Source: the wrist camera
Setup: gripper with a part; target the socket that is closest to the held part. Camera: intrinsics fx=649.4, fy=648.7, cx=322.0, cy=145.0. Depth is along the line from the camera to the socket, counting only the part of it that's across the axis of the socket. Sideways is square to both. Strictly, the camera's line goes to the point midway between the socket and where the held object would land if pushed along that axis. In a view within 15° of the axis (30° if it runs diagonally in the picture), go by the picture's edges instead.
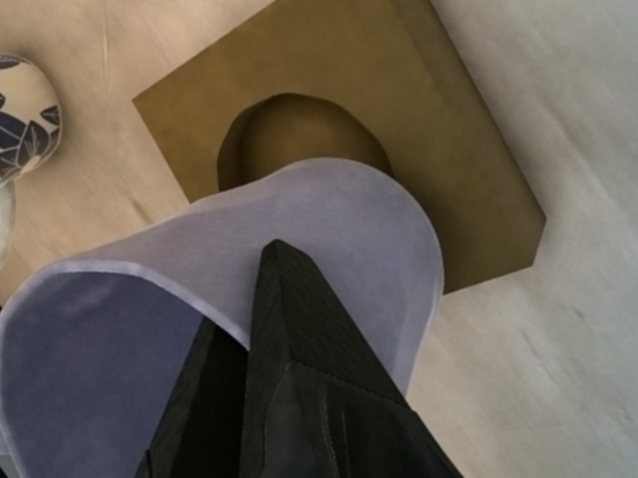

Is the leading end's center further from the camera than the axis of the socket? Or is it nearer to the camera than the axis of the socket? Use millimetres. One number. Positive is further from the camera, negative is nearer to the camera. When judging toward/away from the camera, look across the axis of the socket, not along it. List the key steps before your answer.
Leading end at [343, 255], socket at [302, 192]
Gap along the axis ≈ 14.7 mm
Pushed straight in, it lands at [359, 238]
Its miss has a component of 11.6 px nearer to the camera
Scale that way ≈ 2.36 px/mm
Offset = 11.6 / 2.36 = 4.9 mm
Answer: -4.9
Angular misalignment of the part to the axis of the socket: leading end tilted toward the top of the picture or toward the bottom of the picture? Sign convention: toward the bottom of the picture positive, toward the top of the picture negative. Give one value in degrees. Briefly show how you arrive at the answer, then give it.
Leading end at [343, 255]
50 mm back along its center line: [268, 331]
If it were straight, that would be at [270, 335]
The difference has a component of 4.4 px toward the top of the picture
At about 3.8 px/mm, that's 4.4 / 3.8 = 1.2 mm
Its rear end leans asin(1.2 / 50) = 1° that way, so its leading end points toward the bottom of the picture
Answer: 1
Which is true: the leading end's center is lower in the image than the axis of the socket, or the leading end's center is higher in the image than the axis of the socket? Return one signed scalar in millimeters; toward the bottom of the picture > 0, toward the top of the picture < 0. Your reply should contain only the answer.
25.6
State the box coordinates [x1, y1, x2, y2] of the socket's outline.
[217, 93, 399, 284]
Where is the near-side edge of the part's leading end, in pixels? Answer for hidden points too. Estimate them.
[413, 196]
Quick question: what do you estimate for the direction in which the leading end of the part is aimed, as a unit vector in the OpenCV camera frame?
[0.43, -0.25, 0.87]
